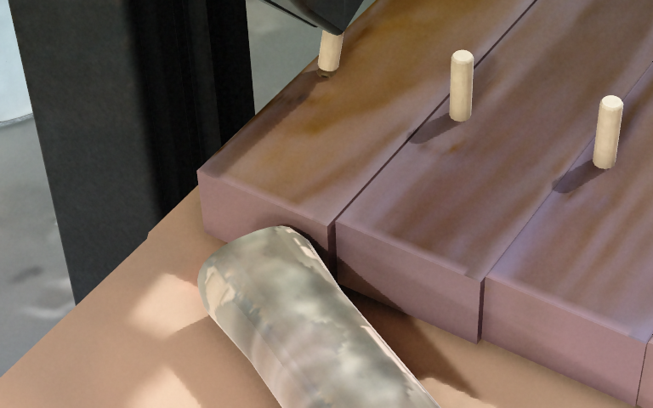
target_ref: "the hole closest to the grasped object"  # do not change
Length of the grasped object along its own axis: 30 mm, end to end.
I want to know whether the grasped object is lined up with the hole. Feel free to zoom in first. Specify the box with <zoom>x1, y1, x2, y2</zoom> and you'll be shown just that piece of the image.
<zoom>290, 10, 390, 110</zoom>
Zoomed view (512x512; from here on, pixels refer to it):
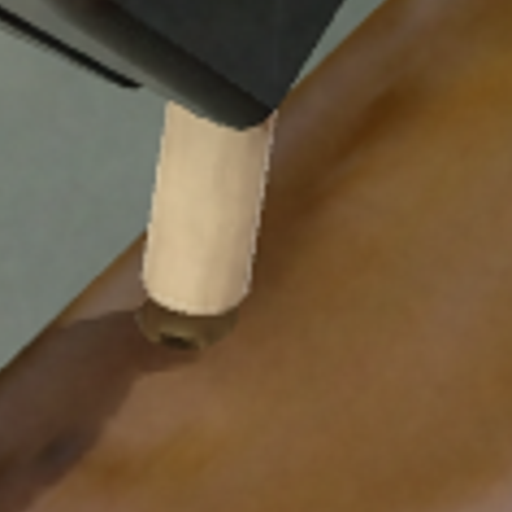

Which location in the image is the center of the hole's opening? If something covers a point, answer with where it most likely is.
[187, 317]

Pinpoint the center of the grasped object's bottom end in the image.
[192, 296]

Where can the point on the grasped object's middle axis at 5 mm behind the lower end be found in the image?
[206, 209]

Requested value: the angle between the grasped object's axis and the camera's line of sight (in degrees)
67.2°

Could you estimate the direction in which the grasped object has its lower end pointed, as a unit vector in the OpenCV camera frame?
[-0.14, 0.87, 0.47]

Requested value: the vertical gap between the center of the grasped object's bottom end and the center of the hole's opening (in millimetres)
2 mm

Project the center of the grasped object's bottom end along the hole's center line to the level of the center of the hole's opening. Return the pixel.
[193, 321]

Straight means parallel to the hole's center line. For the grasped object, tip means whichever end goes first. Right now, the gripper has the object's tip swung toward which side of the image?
Left

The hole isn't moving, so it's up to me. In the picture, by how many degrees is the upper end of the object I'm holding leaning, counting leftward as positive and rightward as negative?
-10.2°

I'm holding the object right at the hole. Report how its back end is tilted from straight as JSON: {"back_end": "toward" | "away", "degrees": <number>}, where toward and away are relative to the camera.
{"back_end": "away", "degrees": 14.4}

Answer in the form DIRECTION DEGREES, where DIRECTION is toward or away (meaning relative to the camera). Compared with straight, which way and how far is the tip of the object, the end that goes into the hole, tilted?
toward 14.4
